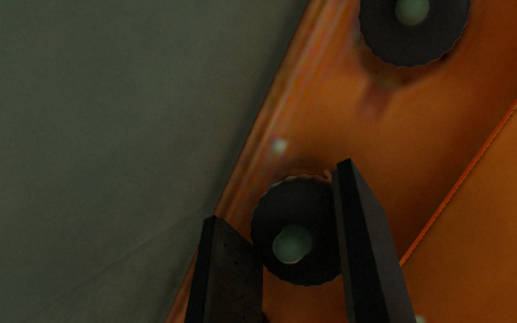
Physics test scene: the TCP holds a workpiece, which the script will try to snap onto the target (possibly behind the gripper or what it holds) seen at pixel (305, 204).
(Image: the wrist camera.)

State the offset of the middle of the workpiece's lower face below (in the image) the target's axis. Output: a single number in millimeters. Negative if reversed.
-2
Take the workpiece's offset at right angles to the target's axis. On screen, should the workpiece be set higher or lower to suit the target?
lower
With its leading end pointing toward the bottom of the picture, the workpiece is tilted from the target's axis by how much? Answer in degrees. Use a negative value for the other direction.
3
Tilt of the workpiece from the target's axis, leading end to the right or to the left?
Right
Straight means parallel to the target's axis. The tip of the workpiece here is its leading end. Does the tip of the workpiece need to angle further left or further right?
Further left
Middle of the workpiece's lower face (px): (308, 227)
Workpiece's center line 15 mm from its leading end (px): (295, 241)
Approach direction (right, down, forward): [0.31, -0.31, 0.90]
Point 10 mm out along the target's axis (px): (299, 211)
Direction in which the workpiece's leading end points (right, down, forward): [0.35, -0.25, 0.90]
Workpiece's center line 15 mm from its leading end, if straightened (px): (297, 244)
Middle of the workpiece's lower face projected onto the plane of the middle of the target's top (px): (327, 200)
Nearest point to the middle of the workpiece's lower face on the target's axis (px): (282, 231)
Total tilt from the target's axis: 4 deg
